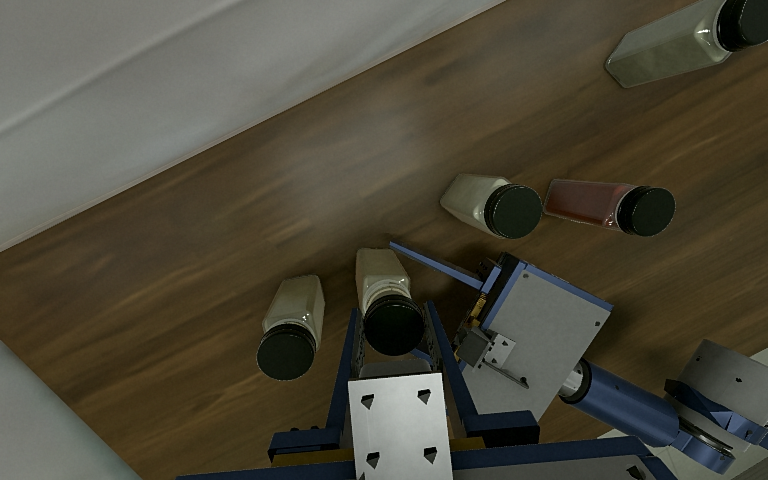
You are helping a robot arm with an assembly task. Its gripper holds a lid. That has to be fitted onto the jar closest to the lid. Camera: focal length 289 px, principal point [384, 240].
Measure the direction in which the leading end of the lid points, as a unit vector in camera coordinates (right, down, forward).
[-0.02, -0.27, 0.96]

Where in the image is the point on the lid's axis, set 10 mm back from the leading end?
[394, 328]

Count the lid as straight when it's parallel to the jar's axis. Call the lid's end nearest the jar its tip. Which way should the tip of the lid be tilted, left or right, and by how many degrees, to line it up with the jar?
Left, 6.9 degrees

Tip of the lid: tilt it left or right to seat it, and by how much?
Left by 6.9°

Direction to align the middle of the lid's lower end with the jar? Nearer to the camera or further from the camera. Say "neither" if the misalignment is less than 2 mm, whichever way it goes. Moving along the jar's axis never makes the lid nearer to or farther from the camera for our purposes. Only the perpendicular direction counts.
neither

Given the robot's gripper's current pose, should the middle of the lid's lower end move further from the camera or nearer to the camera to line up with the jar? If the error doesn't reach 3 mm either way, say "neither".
neither

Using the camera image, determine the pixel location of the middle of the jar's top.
[389, 309]

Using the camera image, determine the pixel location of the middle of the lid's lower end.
[393, 320]

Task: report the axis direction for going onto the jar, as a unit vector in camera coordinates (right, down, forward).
[-0.15, -0.25, 0.96]

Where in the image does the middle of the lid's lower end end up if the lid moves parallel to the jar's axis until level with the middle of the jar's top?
[389, 308]

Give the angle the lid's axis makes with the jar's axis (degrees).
7.0°
